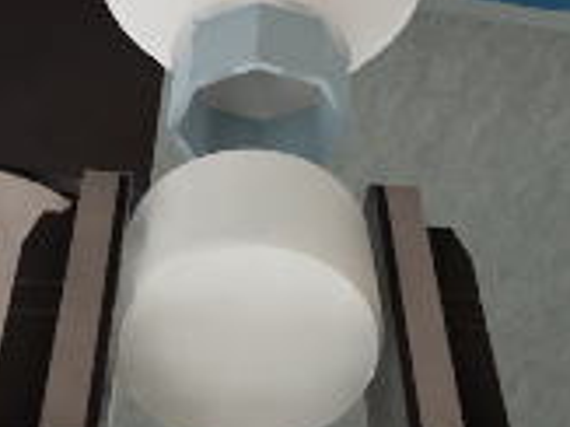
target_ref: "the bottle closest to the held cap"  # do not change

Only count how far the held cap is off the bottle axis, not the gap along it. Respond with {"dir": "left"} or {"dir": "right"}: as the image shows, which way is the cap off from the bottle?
{"dir": "left"}

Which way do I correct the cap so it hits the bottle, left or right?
right

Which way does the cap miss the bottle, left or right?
left

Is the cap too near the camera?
No

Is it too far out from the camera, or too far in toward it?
Too far out from the camera, 2.4 mm.

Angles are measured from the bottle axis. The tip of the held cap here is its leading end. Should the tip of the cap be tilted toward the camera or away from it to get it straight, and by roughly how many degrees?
Toward the camera, 13°

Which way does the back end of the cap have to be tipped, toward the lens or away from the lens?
Away from the lens
